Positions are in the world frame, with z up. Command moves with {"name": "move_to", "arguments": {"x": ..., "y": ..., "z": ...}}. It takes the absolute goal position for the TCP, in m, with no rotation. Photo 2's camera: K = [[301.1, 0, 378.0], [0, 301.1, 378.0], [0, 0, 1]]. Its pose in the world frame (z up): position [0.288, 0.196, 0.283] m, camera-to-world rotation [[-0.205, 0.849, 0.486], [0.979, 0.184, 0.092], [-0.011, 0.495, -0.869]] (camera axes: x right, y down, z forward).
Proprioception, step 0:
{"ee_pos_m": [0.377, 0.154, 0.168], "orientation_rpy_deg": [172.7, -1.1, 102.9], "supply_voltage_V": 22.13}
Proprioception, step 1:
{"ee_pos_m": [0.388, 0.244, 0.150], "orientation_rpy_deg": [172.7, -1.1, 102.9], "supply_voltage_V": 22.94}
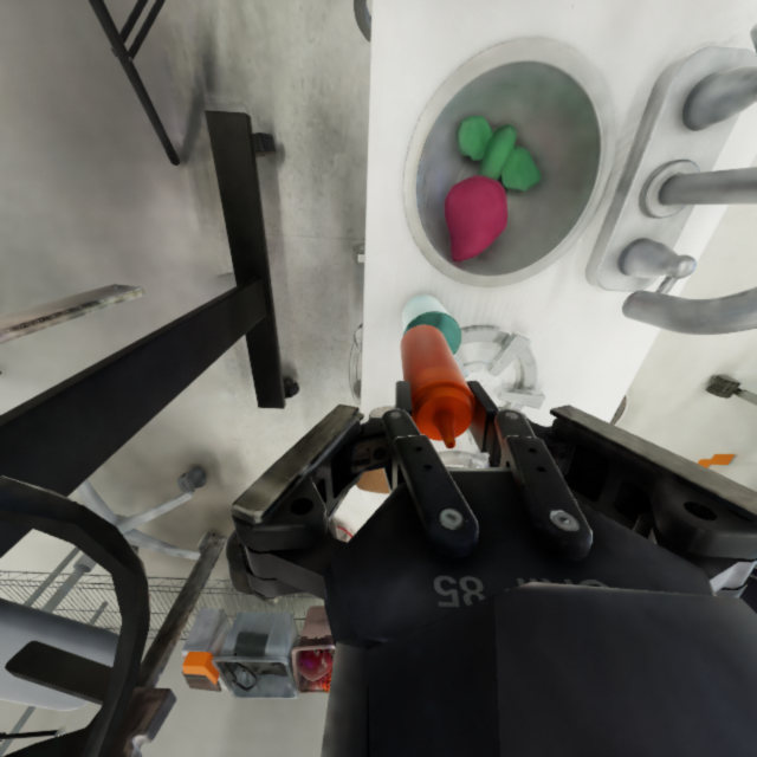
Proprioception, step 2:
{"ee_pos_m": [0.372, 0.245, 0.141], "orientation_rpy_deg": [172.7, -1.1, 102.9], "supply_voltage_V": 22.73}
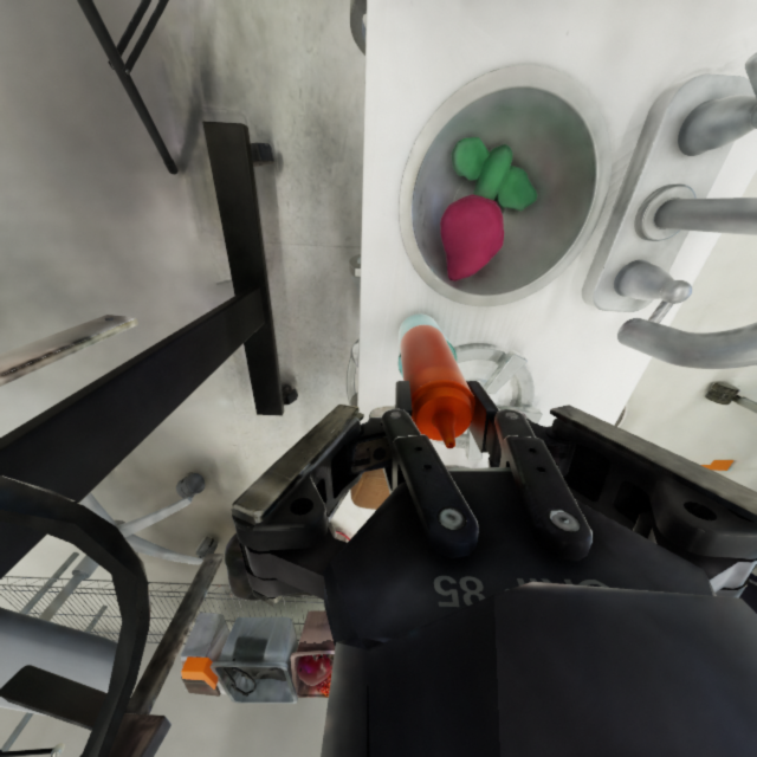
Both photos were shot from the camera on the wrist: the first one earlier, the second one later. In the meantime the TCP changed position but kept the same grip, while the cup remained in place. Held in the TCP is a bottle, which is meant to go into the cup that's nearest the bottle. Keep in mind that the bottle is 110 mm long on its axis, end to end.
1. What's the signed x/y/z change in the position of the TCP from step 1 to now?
[-0.016, 0.001, -0.009]

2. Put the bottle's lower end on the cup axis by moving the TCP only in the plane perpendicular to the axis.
{"name": "move_to", "arguments": {"x": 0.389, "y": 0.255, "z": 0.141}}

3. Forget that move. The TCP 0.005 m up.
{"name": "move_to", "arguments": {"x": 0.372, "y": 0.245, "z": 0.146}}
